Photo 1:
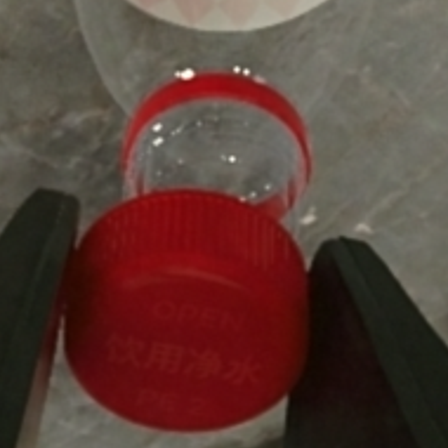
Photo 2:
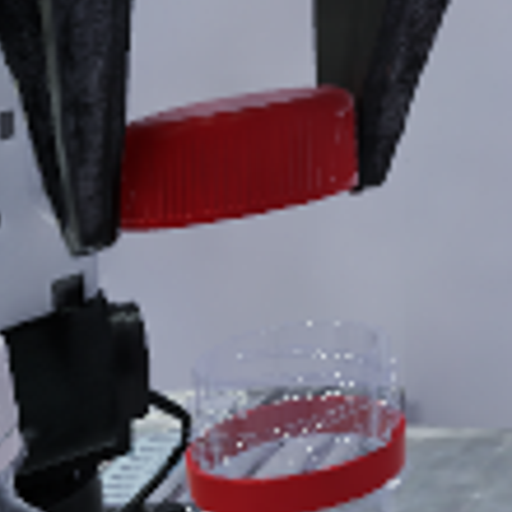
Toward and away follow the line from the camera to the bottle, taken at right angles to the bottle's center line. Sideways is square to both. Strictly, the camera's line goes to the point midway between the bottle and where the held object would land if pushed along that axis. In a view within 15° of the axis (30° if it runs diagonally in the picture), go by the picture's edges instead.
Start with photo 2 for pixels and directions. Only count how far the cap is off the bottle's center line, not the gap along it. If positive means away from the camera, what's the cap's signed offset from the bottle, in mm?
+5.6 mm
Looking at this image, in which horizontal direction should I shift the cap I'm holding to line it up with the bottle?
To the right.
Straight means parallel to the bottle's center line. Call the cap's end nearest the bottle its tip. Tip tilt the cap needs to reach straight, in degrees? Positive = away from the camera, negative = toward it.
+3.5°
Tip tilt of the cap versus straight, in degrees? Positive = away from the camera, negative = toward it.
-3.5°
